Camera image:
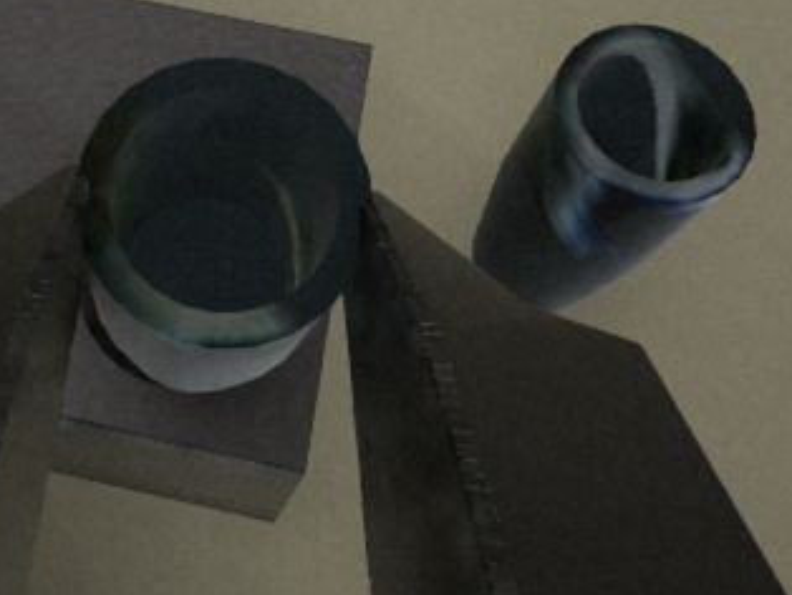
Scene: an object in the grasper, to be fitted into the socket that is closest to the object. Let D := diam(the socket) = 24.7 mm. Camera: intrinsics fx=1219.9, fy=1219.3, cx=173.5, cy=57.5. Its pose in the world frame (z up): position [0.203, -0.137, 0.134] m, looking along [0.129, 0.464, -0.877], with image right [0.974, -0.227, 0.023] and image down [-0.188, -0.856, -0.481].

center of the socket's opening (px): (181, 284)
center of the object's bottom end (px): (195, 311)
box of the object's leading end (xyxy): [115, 232, 275, 393]
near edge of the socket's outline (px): (169, 387)
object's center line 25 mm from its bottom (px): (206, 267)
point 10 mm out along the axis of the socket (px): (183, 256)
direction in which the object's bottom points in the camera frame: [-0.03, 0.37, 0.93]
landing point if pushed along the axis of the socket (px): (195, 314)
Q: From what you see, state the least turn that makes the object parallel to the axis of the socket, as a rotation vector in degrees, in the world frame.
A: [-7, 1, 0]
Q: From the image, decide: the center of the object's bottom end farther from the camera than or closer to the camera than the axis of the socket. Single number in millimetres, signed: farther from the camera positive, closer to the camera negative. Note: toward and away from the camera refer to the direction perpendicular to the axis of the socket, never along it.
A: -3.5
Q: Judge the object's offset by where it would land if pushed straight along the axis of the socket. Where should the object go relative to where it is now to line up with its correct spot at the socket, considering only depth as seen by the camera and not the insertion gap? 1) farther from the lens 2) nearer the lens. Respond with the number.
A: 1
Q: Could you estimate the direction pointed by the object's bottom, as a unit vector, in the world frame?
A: [0.03, 0.12, -0.99]
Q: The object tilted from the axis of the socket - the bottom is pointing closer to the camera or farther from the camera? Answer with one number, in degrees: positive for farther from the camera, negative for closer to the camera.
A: 7
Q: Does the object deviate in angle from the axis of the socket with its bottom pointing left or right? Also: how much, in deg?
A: 1° left
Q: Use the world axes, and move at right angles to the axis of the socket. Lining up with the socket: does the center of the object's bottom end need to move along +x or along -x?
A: -x
